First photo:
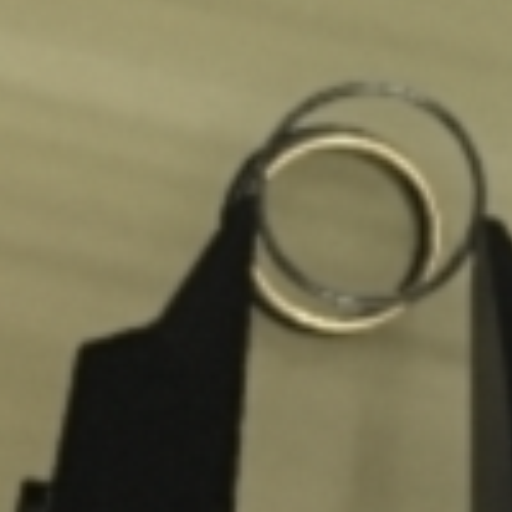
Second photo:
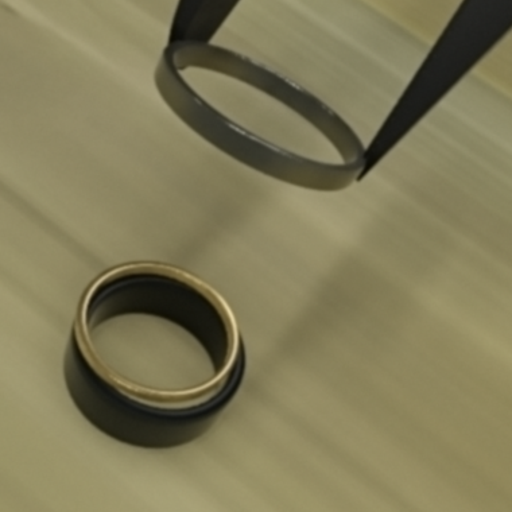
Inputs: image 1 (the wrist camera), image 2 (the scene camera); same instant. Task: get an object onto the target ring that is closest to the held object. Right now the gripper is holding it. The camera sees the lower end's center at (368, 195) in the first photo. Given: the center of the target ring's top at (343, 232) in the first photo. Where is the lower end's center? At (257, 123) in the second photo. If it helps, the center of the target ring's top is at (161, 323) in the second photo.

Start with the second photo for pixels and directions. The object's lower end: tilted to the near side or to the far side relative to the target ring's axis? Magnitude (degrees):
13° to the near side
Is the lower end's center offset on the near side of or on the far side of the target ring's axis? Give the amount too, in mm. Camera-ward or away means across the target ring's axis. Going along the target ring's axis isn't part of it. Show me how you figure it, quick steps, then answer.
Lower end at (257, 123), target ring at (161, 323)
Gap along the axis ≈ 32.0 mm
Pushed straight on, it lands at (164, 322)
Its miss has a component of 1.7 px to the far side
Scale that way ≈ 6.09 px/mm
Offset = 1.7 / 6.09 = 0.3 mm
Final answer: 0.3 mm to the far side
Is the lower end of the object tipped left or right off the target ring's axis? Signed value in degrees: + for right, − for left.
-4
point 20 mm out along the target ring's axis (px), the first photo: (359, 208)
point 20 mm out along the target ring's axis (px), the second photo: (212, 213)
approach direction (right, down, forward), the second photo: [-0.34, 0.62, 0.71]
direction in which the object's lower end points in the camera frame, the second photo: [-0.45, 0.72, 0.53]
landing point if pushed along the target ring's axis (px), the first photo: (340, 235)
